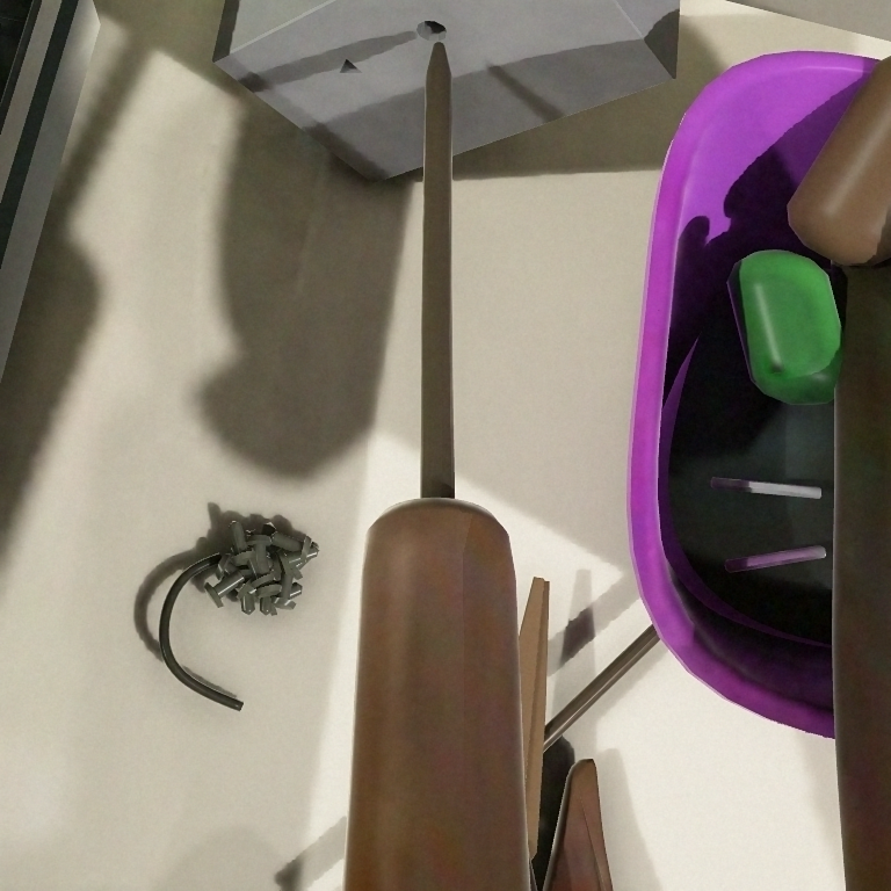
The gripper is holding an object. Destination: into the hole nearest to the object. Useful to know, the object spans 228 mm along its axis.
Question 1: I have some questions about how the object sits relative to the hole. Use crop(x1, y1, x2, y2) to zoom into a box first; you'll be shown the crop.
crop(350, 0, 540, 190)
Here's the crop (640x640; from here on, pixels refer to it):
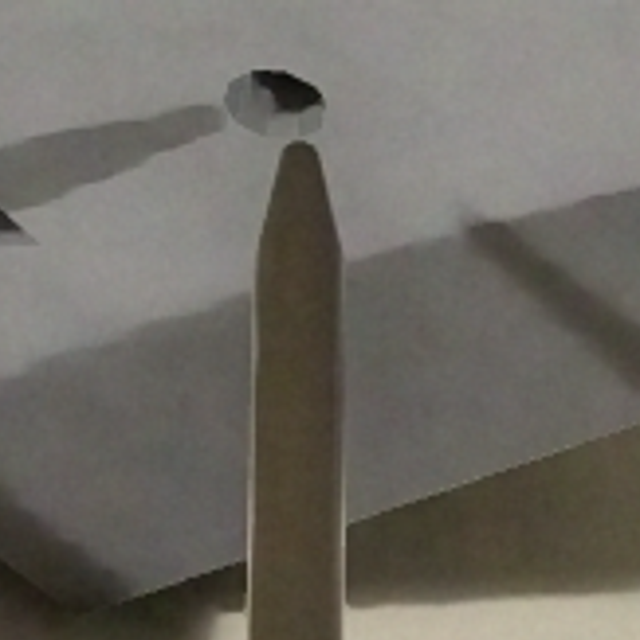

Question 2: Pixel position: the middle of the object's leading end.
(299, 156)

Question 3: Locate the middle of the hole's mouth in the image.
(276, 105)

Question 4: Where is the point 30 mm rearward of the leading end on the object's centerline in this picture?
(298, 520)

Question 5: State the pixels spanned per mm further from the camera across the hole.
11.0

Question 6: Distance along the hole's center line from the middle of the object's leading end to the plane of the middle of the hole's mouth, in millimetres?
6.0 mm

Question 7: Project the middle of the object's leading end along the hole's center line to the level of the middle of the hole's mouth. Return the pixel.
(311, 75)

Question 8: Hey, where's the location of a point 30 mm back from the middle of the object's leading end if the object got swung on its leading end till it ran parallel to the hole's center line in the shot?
(240, 580)

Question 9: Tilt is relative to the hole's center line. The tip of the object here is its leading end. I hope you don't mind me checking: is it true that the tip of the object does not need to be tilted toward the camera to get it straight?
No

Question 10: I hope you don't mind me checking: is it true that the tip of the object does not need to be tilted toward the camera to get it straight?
No

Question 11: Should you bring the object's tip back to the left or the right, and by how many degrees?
The right, 5.2°

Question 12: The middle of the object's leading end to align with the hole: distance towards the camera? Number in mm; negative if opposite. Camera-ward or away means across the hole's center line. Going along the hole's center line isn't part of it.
-3.1
